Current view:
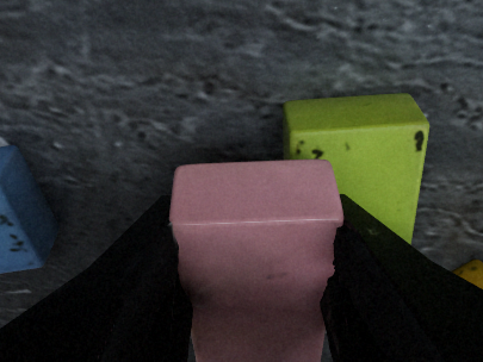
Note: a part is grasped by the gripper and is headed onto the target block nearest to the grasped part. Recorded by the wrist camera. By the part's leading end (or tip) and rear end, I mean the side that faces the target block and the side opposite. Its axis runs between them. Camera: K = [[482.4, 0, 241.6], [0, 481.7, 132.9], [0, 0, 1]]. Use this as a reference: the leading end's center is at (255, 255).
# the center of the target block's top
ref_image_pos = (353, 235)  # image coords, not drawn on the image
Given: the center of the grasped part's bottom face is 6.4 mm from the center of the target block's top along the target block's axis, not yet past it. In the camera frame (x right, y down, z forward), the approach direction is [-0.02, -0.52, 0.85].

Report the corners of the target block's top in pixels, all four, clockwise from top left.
(288, 132), (433, 122), (402, 314), (292, 321)
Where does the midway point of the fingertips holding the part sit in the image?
(254, 224)
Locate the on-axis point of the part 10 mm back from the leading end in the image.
(257, 295)
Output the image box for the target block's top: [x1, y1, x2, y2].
[288, 122, 433, 321]
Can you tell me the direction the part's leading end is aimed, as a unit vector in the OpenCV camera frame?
[-0.03, -0.64, 0.77]
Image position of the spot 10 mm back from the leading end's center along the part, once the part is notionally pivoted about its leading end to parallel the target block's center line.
(257, 290)
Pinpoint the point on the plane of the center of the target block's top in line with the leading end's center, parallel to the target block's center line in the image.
(253, 236)
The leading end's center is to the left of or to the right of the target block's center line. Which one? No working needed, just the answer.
Left
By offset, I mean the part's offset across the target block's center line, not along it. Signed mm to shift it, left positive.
-23.3 mm
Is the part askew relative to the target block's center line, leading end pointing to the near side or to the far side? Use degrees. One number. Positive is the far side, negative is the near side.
-9
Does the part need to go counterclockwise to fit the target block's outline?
Yes
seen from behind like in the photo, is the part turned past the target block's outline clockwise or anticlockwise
clockwise
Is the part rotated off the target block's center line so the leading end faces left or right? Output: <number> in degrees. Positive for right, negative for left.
1
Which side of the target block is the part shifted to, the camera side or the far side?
The camera side, 5.0 mm.
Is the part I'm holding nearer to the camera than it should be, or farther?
It's nearer than it should be.
